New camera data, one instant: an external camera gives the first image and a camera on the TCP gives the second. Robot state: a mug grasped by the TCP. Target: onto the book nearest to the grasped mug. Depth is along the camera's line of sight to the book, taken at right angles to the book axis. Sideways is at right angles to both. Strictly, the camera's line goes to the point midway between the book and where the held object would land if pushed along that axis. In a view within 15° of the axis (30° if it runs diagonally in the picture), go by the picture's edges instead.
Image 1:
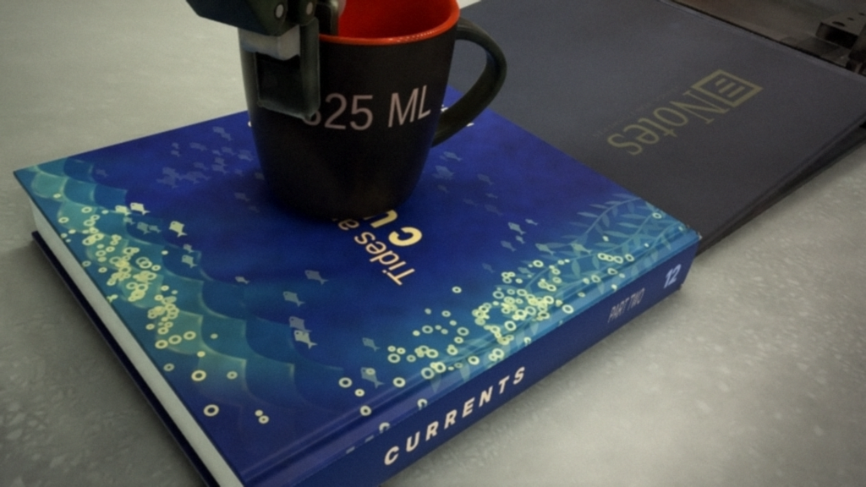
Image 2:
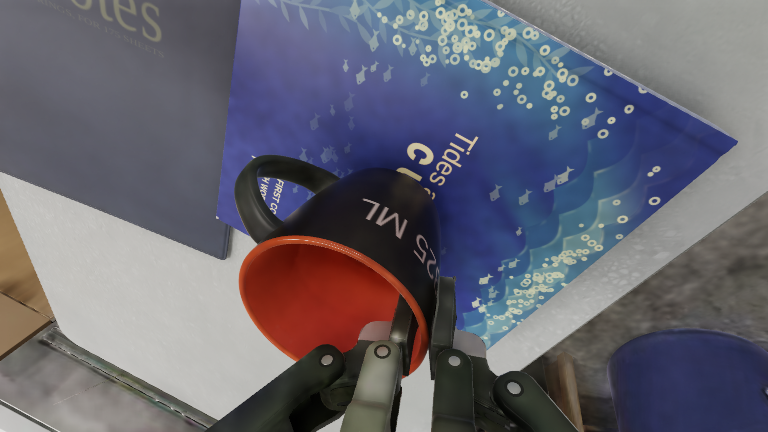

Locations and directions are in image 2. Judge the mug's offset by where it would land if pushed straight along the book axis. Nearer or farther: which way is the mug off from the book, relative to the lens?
Farther
